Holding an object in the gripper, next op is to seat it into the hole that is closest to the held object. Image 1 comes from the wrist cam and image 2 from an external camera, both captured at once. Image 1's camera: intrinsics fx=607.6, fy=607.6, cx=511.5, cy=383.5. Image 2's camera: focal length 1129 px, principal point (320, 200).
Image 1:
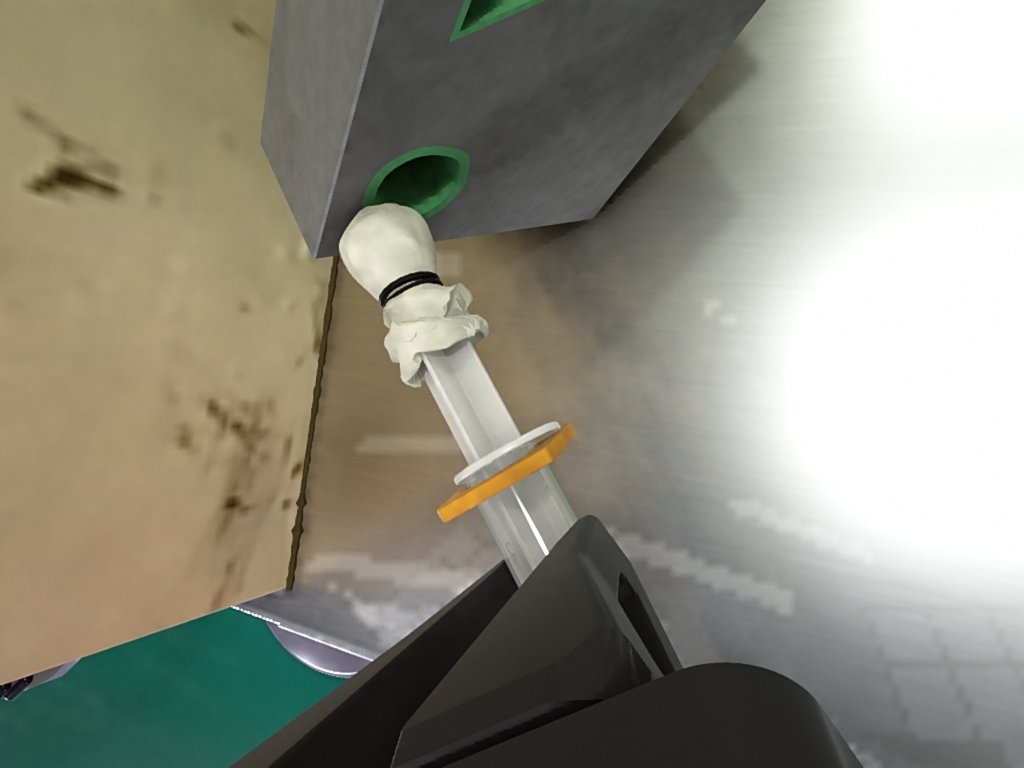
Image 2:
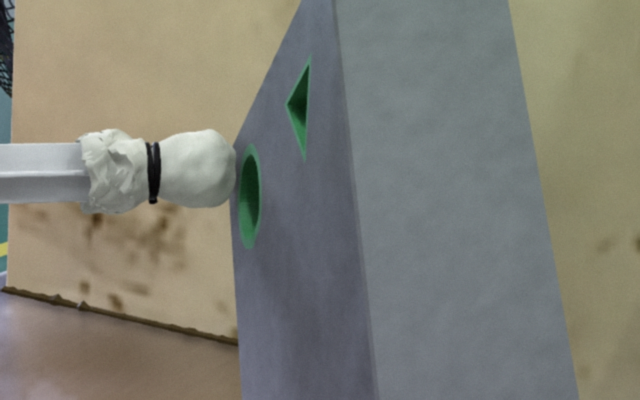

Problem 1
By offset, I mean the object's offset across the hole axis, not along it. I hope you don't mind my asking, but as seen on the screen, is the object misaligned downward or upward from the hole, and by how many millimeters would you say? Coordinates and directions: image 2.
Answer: Upward, 7 mm

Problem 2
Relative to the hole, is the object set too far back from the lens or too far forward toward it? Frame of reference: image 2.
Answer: Too far back from the lens, 10 mm.

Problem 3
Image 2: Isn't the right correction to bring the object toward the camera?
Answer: Yes

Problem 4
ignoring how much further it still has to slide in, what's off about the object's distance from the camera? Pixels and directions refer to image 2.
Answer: it's too far

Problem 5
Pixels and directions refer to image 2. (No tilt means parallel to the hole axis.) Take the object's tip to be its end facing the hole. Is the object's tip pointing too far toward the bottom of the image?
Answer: No

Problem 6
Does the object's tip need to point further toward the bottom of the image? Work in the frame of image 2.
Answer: Yes

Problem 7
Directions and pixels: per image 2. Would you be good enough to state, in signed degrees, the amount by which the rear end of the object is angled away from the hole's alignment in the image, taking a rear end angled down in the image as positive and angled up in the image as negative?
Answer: +3°
